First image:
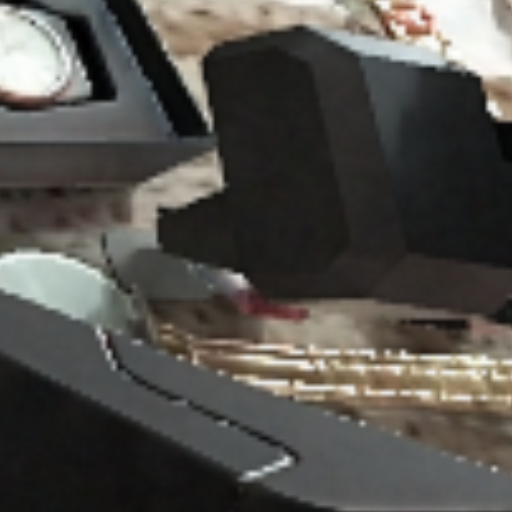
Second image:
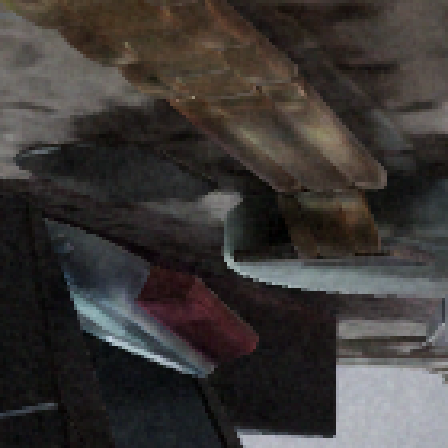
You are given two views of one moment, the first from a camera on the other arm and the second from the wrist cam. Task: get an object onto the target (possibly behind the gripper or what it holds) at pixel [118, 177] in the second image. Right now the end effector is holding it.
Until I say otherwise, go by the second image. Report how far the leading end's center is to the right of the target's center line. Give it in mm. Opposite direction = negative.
0
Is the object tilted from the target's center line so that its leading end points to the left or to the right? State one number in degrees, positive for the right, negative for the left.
23
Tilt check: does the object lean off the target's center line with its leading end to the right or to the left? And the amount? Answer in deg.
23° right
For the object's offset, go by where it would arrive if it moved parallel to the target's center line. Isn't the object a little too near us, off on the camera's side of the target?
Yes
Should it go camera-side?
No.
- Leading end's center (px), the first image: [224, 264]
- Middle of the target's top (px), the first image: [158, 264]
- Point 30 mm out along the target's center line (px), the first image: [238, 233]
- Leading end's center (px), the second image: [116, 268]
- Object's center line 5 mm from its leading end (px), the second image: [100, 300]
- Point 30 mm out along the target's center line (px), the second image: [105, 383]
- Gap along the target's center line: 15 mm
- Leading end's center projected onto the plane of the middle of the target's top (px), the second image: [122, 164]
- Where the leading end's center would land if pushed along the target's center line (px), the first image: [185, 279]
